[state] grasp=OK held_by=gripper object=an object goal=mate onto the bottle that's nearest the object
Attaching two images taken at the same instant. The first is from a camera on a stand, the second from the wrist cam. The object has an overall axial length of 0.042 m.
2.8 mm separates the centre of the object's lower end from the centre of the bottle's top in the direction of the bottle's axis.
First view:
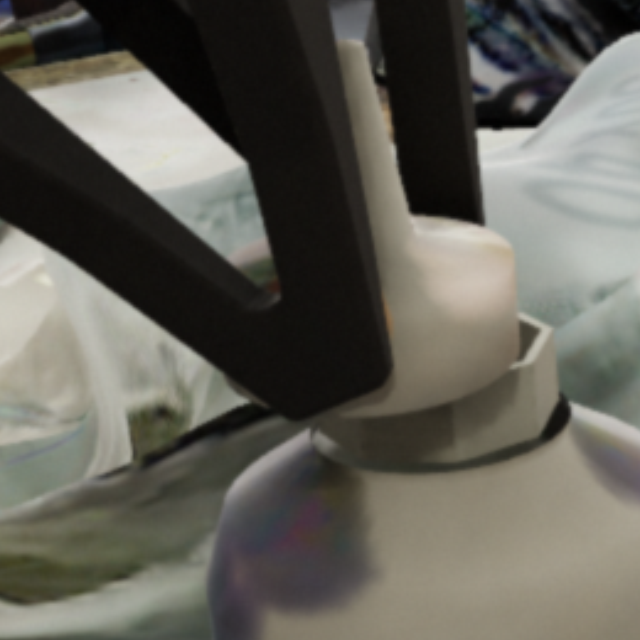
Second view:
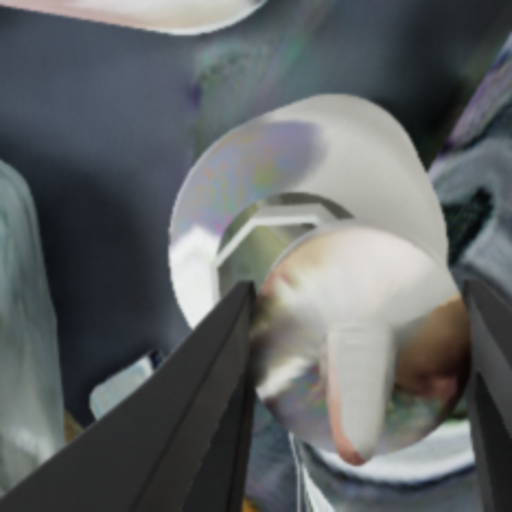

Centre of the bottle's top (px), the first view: (432, 343)
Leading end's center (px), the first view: (372, 361)
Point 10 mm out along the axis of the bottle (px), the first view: (425, 271)
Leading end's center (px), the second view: (359, 317)
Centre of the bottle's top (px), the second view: (288, 293)
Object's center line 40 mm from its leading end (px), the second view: (356, 443)
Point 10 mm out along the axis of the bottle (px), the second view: (280, 314)
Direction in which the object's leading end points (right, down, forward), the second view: [0.04, -0.05, 1.00]
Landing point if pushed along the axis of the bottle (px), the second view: (359, 311)
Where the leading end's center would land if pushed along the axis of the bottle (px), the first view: (375, 382)

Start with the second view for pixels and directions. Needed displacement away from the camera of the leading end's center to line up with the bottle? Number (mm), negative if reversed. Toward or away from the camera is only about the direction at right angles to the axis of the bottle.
0

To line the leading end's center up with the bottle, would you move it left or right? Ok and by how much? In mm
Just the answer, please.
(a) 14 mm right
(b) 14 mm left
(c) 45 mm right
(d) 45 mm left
b

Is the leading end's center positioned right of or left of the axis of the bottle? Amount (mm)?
Right, 14 mm

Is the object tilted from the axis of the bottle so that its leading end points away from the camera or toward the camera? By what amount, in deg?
Away, 2 degrees

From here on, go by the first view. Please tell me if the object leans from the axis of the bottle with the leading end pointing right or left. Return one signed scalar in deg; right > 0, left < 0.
-1

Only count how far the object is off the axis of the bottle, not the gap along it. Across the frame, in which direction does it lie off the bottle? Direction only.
left

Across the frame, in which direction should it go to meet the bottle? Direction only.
right
